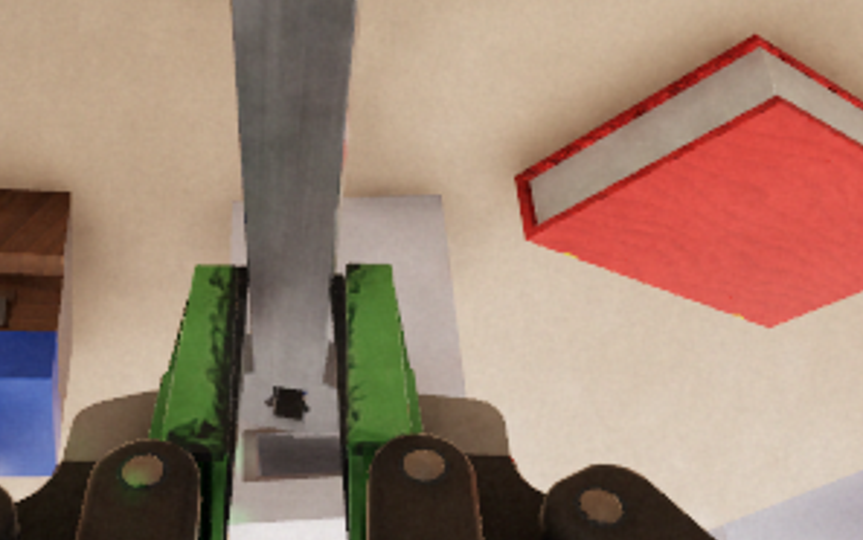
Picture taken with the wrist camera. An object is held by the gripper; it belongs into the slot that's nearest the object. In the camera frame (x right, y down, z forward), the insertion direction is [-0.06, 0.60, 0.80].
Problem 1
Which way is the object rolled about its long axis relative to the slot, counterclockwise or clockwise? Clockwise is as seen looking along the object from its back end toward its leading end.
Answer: clockwise
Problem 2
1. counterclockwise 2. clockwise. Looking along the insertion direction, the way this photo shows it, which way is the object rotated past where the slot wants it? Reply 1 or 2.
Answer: 2
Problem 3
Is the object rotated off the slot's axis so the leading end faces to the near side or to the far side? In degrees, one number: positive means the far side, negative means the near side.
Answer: +1
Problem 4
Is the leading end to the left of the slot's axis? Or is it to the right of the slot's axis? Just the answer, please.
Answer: left
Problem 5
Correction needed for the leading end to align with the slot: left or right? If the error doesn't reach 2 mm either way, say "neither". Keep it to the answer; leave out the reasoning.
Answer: right
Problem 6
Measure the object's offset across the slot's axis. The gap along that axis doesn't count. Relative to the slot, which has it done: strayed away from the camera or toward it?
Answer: away
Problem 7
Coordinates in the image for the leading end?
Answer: (290, 410)
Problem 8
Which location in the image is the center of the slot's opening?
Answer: (309, 451)
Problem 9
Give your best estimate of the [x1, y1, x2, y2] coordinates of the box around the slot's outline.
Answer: [255, 428, 363, 476]
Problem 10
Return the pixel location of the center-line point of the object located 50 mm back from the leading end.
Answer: (292, 311)
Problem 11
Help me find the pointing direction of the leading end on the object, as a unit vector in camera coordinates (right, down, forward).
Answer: [-0.07, 0.59, 0.81]
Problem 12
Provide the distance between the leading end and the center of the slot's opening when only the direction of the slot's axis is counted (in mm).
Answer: 22.0 mm
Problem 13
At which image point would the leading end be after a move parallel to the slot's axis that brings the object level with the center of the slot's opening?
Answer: (291, 444)
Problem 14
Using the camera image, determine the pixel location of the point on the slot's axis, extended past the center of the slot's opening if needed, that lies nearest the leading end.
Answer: (310, 418)
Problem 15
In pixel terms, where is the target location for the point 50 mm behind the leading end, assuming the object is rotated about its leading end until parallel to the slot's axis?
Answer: (289, 306)
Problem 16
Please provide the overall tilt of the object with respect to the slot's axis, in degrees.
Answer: 1°
